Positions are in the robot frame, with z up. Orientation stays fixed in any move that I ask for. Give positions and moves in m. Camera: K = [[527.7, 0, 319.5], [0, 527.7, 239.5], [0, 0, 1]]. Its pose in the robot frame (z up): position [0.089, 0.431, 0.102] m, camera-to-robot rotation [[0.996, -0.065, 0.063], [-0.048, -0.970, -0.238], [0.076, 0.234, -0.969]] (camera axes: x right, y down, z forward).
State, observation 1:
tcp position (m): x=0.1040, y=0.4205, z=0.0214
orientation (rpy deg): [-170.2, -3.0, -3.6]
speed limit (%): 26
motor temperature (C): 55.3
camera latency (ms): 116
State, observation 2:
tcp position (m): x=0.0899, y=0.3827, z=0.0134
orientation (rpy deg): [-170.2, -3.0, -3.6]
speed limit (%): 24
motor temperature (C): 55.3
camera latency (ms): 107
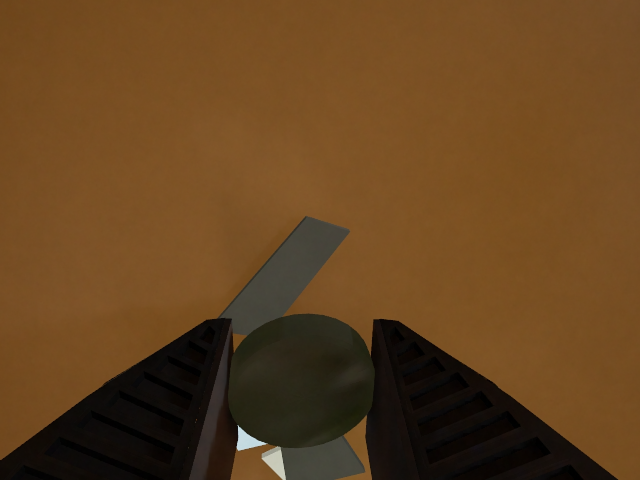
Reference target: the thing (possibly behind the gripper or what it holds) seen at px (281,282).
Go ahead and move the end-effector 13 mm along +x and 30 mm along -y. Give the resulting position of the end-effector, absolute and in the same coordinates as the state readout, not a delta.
x=0.1029, y=0.3527, z=0.0134
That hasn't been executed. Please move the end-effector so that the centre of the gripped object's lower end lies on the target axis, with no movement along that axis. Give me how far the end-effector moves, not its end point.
x=-0.0025, y=0.0144, z=0.0000
